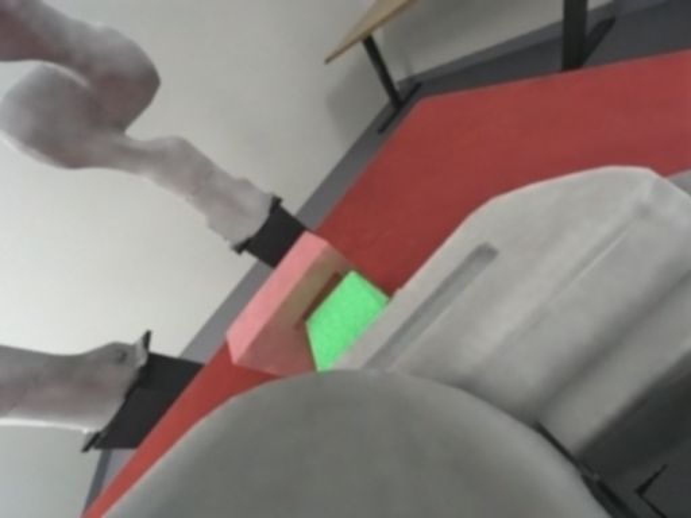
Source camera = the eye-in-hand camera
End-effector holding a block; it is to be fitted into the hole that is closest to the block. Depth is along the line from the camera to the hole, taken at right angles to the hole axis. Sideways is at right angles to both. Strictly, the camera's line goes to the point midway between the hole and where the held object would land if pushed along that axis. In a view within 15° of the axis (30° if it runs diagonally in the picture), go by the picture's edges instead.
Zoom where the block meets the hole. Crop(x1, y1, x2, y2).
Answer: crop(250, 190, 410, 350)
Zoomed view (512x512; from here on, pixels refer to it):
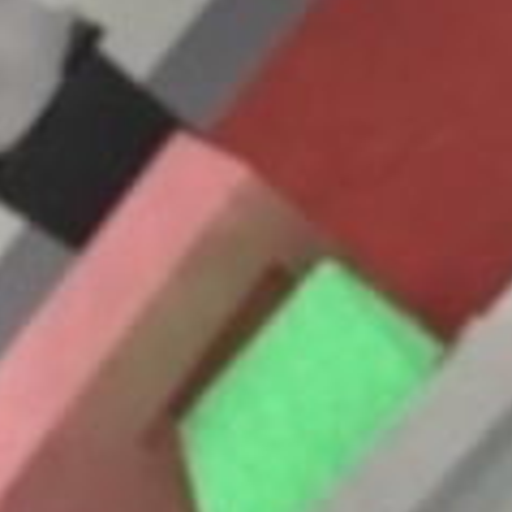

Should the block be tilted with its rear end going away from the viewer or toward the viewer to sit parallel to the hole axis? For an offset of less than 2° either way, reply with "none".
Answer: Away

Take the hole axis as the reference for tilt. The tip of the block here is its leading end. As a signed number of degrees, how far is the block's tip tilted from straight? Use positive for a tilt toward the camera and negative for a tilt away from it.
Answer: -9°

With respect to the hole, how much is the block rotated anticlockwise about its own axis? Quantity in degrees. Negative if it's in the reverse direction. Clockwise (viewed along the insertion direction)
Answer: 2

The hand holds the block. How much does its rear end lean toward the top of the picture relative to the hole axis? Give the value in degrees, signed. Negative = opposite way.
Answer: -13

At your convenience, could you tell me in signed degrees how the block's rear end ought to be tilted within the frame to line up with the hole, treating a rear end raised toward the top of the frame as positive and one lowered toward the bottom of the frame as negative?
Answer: +13°

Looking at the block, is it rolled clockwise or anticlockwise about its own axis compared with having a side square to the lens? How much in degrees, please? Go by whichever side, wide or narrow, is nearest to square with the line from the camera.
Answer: Anticlockwise, 21°

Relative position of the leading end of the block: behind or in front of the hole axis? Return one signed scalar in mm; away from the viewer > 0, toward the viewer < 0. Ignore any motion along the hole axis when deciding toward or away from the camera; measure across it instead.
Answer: 3
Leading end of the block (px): x=326, y=391
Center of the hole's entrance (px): x=277, y=390
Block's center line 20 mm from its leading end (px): x=354, y=439
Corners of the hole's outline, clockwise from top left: x=276, y=253, x=392, y=346, x=278, y=507, x=134, y=444
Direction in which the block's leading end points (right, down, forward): [-0.31, -0.38, 0.87]
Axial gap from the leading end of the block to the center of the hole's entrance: 11 mm
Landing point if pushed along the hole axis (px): x=304, y=371
